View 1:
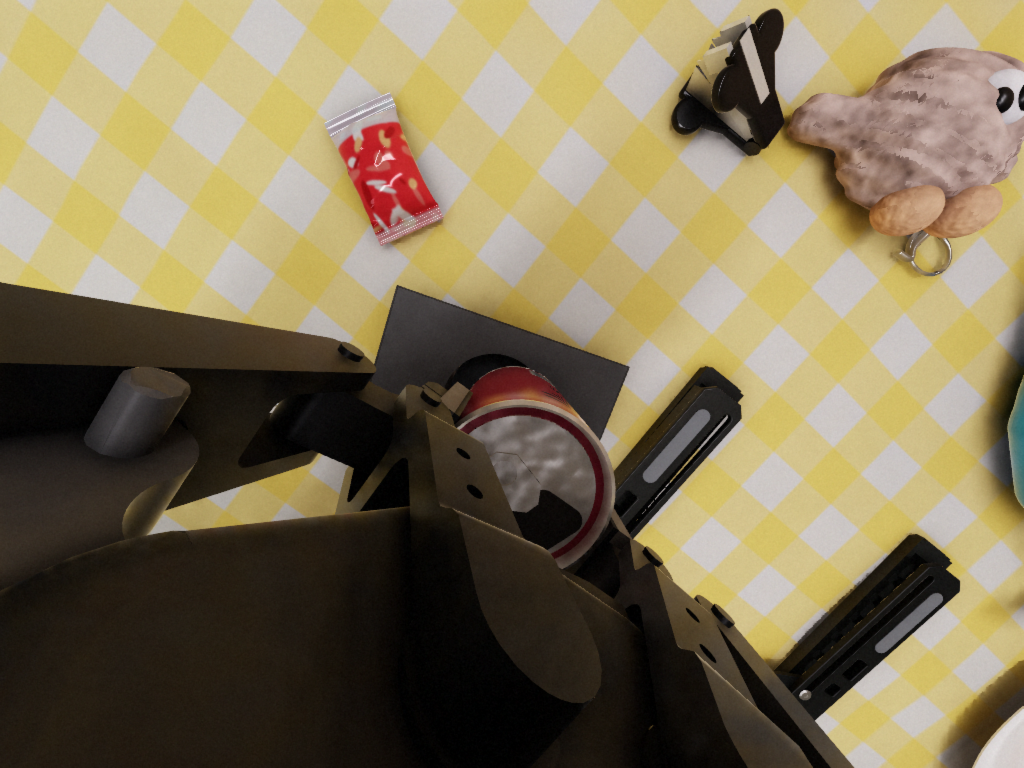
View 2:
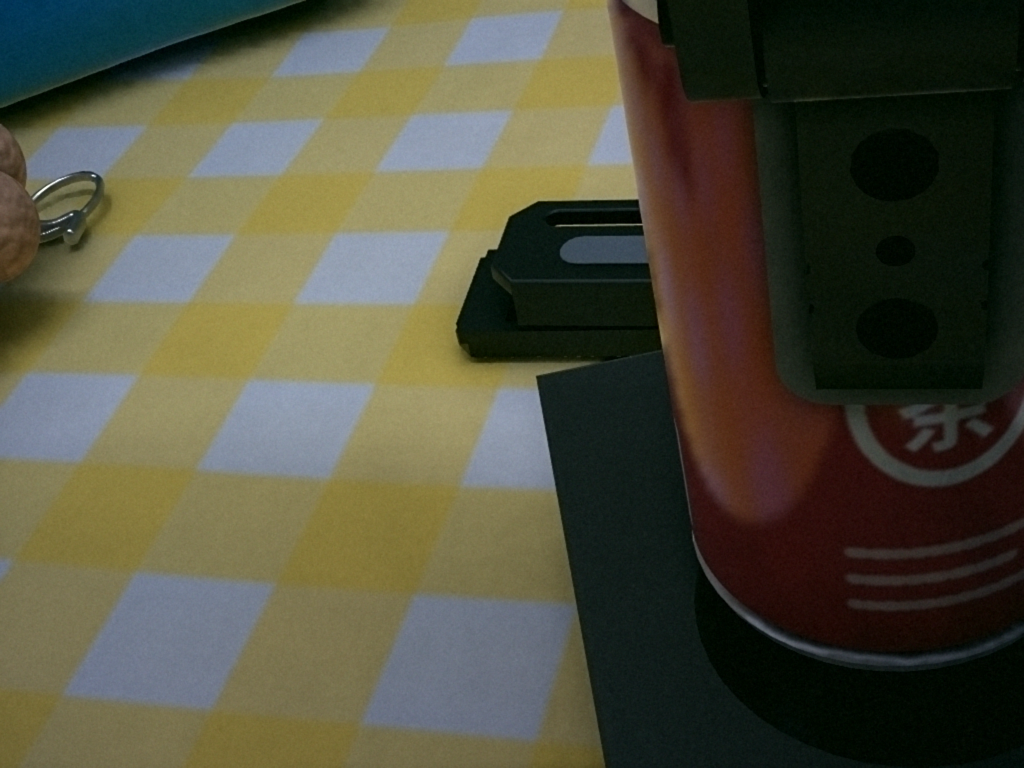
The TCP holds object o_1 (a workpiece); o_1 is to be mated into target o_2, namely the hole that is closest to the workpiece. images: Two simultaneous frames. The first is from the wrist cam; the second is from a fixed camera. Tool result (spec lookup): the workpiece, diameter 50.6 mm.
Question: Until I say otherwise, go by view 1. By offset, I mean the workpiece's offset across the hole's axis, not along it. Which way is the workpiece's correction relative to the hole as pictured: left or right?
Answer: Left

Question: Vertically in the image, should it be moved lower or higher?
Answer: Higher
